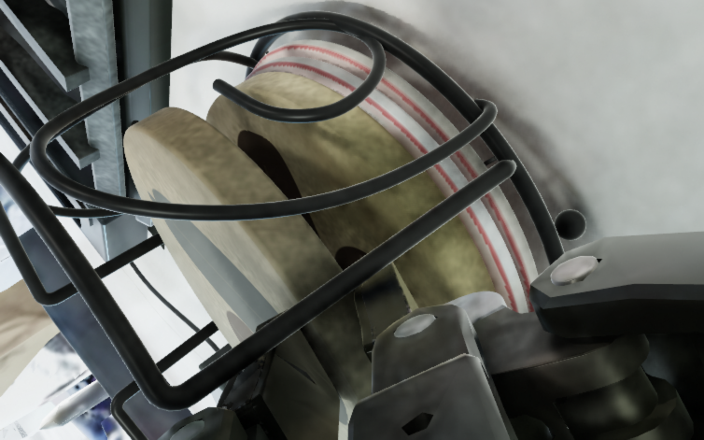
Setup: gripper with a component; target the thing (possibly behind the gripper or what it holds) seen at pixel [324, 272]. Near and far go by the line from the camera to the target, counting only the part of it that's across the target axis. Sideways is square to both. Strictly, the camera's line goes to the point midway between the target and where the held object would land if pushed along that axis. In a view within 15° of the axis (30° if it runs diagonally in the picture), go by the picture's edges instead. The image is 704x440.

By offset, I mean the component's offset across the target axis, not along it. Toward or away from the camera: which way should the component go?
Away from the camera
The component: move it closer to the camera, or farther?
Farther
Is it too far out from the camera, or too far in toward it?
Too far in toward the camera, 3.5 mm.
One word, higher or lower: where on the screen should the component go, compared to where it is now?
lower
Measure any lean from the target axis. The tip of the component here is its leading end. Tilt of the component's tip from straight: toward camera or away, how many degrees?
Toward, 5°
